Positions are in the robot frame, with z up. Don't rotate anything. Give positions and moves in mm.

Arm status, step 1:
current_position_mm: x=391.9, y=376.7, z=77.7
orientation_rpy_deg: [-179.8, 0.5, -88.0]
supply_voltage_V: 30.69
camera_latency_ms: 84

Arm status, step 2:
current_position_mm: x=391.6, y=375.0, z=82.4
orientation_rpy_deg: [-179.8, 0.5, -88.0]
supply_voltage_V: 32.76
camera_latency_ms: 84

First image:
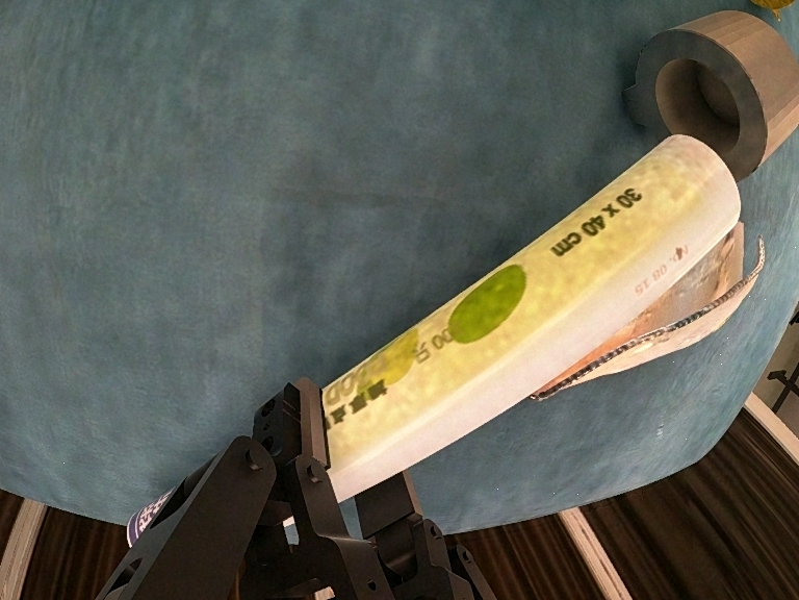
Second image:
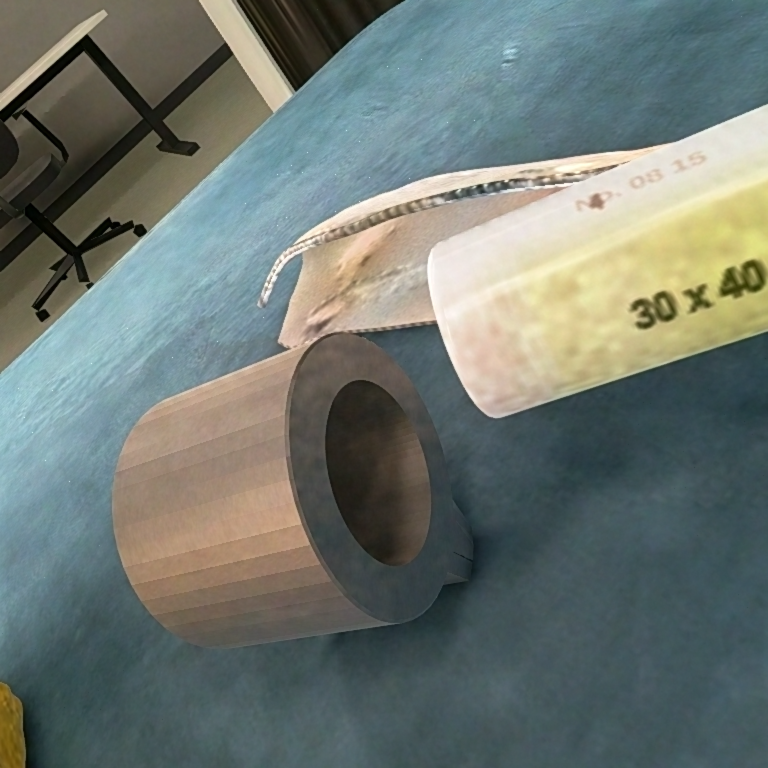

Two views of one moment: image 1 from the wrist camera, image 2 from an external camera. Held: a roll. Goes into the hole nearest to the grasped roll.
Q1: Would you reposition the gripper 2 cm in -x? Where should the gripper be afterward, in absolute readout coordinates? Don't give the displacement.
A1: x=371.6, y=375.0, z=82.4
